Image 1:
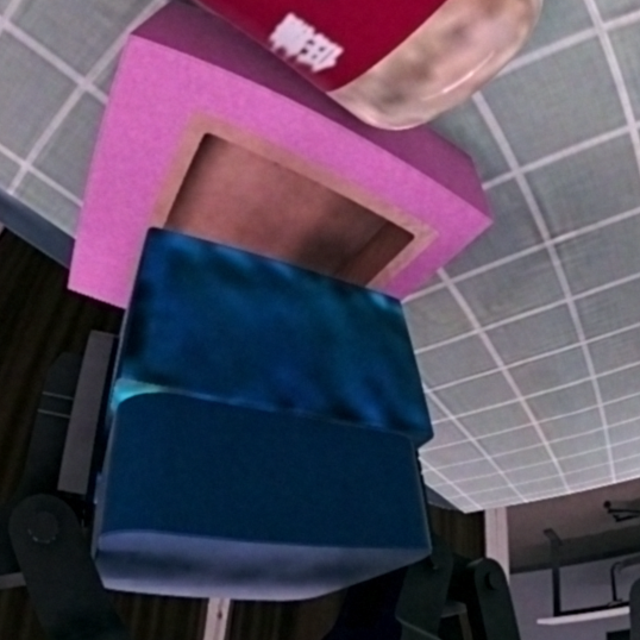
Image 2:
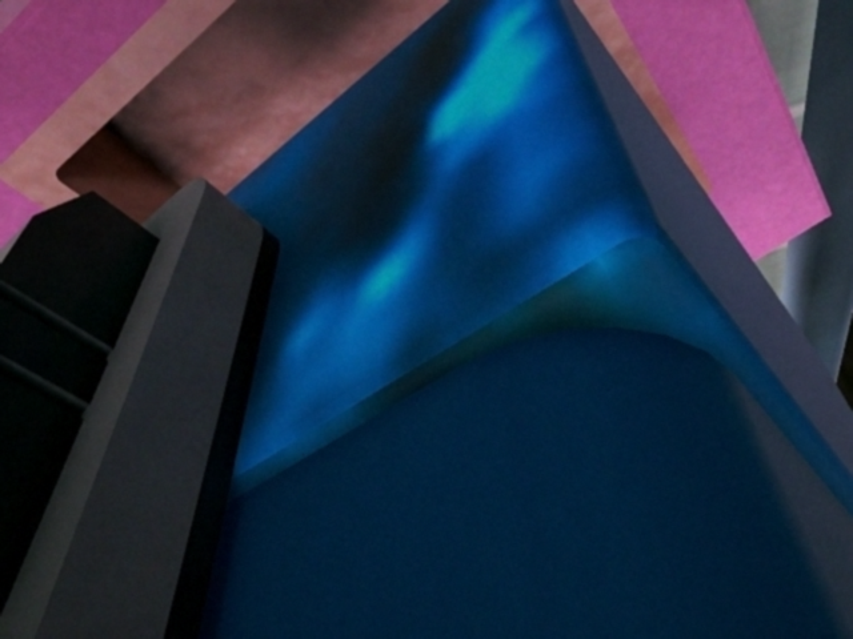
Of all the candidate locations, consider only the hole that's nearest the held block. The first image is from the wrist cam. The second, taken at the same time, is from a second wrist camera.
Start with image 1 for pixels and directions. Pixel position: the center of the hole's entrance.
[265, 257]

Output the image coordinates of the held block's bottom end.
[239, 344]

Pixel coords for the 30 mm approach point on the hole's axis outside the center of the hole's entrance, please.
[252, 333]

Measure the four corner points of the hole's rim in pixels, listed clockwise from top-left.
[204, 130], [417, 236], [306, 344], [141, 281]

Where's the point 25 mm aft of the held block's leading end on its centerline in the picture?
[238, 426]

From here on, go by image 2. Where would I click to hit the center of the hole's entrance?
[393, 183]

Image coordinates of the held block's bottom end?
[460, 348]

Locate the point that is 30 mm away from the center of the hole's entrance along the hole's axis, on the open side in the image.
[430, 320]

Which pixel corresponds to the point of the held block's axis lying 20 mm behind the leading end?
[471, 494]

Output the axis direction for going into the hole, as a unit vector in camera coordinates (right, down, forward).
[-0.18, -0.68, 0.71]

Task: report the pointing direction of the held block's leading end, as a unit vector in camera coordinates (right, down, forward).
[-0.02, -0.67, 0.74]

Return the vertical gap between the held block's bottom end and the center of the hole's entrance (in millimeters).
34 mm

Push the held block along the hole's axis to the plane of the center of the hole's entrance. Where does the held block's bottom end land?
[411, 188]

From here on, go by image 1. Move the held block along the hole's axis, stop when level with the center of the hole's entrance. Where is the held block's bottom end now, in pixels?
[256, 256]

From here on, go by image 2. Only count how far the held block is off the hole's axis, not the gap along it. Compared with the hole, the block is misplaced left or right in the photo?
Right

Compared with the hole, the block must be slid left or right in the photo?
Left

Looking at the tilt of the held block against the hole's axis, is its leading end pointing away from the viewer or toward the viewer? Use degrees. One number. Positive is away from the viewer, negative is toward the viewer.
3.2

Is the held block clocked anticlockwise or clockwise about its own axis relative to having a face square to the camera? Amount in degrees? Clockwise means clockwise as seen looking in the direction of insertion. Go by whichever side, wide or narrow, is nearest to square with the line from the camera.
Anticlockwise, 35.3 degrees

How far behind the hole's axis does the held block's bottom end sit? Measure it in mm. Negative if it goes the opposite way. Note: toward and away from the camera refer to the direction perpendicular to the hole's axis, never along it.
2

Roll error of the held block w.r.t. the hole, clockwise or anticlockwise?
Anticlockwise

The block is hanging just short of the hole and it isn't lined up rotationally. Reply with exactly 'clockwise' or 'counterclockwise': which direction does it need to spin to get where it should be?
clockwise

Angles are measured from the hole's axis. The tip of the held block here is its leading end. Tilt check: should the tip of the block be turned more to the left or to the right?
left

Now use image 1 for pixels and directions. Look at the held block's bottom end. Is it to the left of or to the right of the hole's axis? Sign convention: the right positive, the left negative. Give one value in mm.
-3

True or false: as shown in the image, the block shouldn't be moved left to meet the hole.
True

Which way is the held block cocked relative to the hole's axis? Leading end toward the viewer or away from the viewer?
Away

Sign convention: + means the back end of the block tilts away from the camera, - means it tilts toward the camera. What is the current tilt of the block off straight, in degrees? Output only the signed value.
-4.3
